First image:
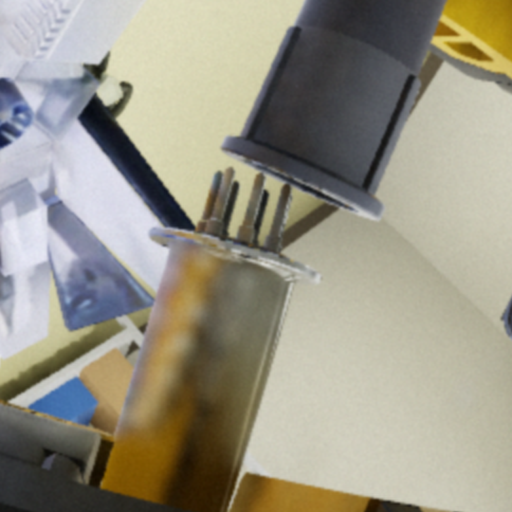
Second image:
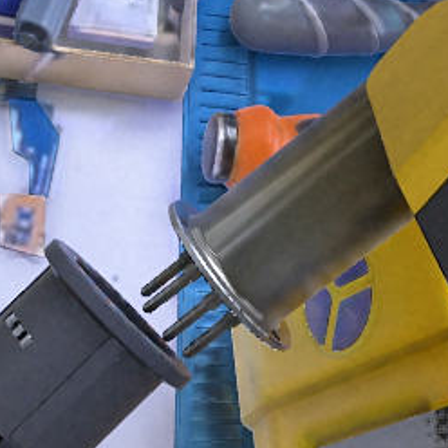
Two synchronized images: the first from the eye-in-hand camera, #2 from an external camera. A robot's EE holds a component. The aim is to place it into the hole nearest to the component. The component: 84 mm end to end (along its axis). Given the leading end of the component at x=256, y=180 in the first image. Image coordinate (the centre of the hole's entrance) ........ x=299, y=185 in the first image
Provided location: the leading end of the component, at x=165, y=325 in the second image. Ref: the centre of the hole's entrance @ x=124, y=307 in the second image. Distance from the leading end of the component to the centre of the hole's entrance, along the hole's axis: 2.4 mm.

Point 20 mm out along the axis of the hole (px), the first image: x=249, y=292
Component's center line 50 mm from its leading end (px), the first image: x=170, y=474
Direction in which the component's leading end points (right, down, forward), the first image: [0.28, -0.93, 0.25]
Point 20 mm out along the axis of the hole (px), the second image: x=218, y=216
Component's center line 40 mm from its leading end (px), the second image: x=368, y=166
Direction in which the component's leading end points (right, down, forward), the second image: [-0.77, 0.61, 0.19]
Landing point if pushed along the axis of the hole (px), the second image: x=155, y=336
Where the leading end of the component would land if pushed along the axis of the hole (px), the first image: x=262, y=167

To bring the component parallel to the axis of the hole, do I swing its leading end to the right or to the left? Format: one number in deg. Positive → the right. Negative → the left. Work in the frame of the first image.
10

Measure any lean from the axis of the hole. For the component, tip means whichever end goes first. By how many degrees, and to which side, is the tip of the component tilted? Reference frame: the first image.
10° to the left

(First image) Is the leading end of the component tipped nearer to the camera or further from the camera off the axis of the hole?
Further

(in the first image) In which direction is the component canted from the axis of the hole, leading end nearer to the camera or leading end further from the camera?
Further

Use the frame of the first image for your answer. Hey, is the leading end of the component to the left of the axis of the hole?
Yes

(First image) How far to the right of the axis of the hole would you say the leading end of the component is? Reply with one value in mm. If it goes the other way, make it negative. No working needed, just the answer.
-7

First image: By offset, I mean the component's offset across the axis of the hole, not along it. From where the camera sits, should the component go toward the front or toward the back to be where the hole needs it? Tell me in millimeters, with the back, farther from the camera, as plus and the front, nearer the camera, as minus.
+4 mm

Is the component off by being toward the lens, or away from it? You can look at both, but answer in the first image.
Toward the lens, 4 mm.

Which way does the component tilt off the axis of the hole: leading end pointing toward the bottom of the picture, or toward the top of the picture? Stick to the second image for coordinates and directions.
Up

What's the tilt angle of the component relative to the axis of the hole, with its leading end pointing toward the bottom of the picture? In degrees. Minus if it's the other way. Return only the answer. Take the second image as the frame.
-6
